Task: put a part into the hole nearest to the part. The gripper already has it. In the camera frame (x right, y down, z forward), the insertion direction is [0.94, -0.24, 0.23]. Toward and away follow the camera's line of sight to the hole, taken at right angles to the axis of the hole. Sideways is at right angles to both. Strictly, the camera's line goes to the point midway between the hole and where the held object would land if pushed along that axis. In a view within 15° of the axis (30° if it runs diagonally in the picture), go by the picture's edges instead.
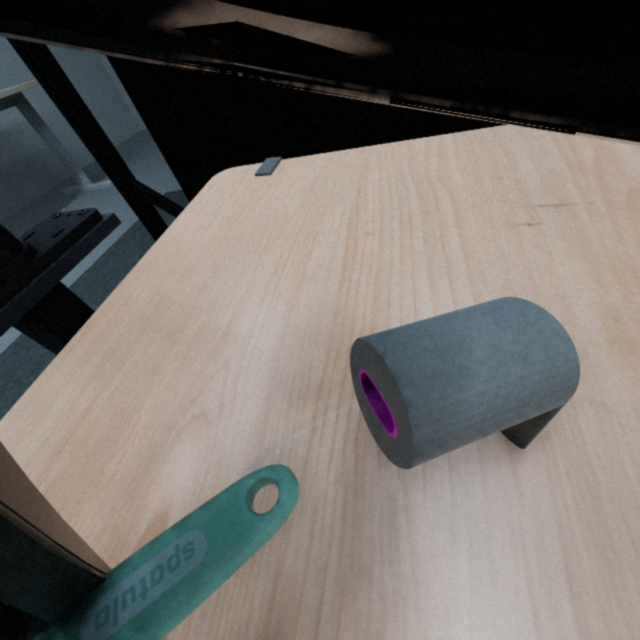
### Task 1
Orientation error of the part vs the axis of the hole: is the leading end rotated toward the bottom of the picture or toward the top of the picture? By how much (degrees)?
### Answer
Up, 17.5°
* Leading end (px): (294, 475)
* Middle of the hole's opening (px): (376, 401)
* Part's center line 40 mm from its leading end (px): (129, 608)
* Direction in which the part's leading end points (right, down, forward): [0.80, -0.49, 0.35]
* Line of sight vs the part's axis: 88.8°
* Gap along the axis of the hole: 0.0255 m
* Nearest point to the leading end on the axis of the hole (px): (283, 432)
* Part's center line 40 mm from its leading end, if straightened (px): (117, 542)
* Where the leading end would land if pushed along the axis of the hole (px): (386, 440)
